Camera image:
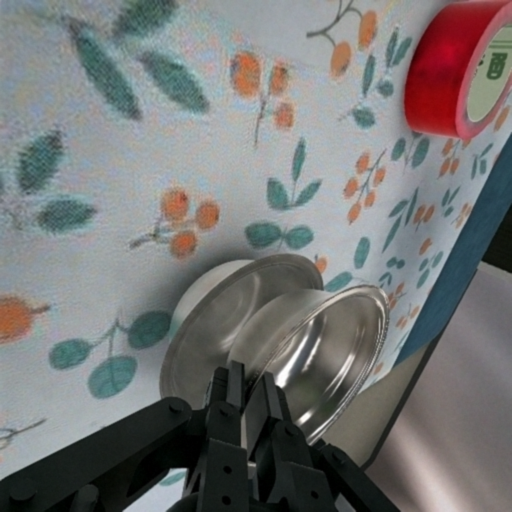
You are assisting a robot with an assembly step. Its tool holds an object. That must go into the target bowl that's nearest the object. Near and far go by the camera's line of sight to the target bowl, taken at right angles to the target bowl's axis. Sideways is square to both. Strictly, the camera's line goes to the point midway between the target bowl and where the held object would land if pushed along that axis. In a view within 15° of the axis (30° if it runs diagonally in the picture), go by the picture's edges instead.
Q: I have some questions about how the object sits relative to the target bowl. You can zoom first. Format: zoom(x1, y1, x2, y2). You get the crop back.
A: zoom(110, 220, 390, 500)
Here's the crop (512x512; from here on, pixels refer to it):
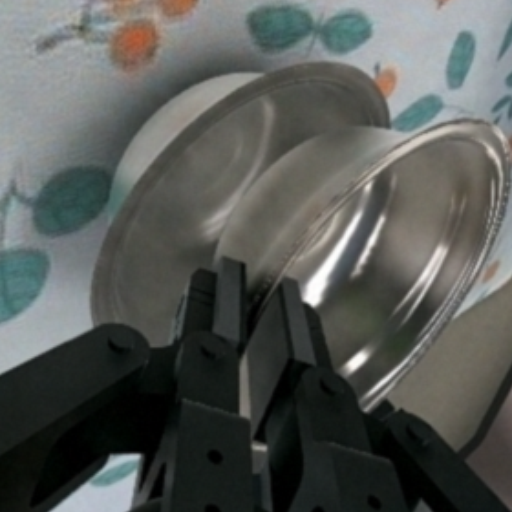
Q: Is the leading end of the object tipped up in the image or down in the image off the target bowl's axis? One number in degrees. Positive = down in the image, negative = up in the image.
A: 1
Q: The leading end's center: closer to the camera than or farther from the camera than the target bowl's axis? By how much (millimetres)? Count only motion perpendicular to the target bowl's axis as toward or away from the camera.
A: Farther, 7.2 mm
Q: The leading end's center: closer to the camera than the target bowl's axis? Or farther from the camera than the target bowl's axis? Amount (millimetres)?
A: Farther, 7.2 mm
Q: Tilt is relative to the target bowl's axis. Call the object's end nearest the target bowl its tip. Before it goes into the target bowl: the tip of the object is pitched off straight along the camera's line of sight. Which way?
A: Away from the lens
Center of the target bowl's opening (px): (264, 223)
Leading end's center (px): (296, 220)
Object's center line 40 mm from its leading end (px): (374, 291)
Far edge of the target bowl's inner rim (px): (316, 273)
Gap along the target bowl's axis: 4.7 mm
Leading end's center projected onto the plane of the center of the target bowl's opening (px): (288, 212)
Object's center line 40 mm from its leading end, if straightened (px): (373, 294)
